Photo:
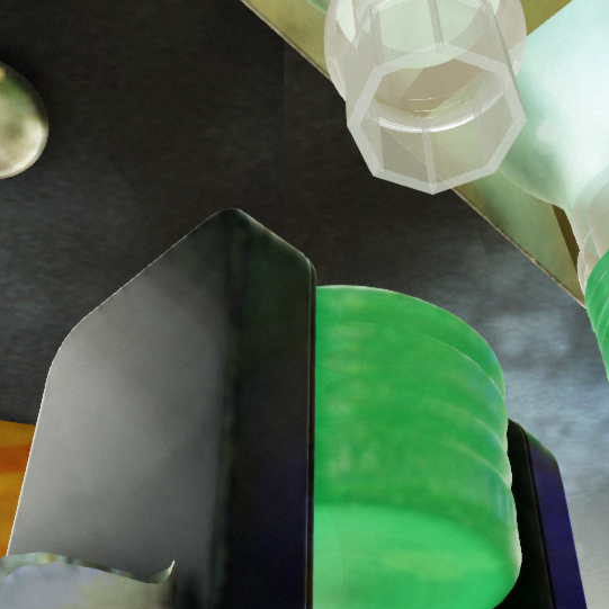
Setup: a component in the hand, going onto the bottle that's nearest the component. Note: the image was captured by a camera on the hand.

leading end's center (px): (341, 377)
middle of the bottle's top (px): (437, 123)
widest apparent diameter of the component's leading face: 315 px
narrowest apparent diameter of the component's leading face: 187 px
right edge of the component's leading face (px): (498, 366)
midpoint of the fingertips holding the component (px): (327, 393)
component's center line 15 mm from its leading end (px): (341, 549)
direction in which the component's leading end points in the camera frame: [-0.01, -0.77, 0.64]
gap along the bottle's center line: 42.0 mm
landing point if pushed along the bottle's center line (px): (333, 91)
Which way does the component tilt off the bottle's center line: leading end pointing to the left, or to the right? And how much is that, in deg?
right, 2°
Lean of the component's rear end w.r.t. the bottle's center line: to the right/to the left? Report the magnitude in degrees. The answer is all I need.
left, 2°
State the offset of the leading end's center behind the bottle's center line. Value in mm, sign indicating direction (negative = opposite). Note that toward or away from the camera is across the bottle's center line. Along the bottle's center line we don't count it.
-5.6
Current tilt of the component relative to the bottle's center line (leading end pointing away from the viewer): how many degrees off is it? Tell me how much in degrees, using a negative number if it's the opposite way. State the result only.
-5
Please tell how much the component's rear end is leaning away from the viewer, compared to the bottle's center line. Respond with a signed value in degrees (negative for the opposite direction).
+5
